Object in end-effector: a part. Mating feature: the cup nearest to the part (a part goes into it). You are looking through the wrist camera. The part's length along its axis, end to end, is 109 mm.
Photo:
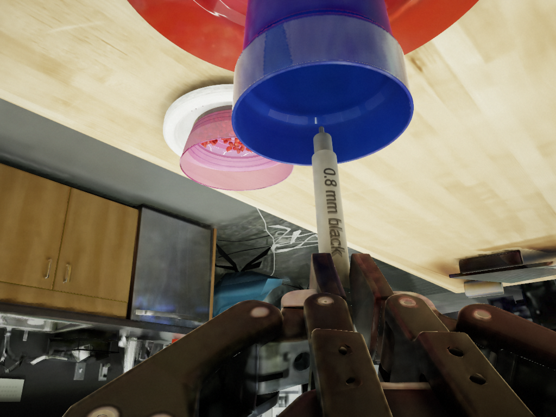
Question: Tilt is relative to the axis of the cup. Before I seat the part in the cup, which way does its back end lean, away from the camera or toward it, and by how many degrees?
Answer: Toward the camera, by 13 degrees.
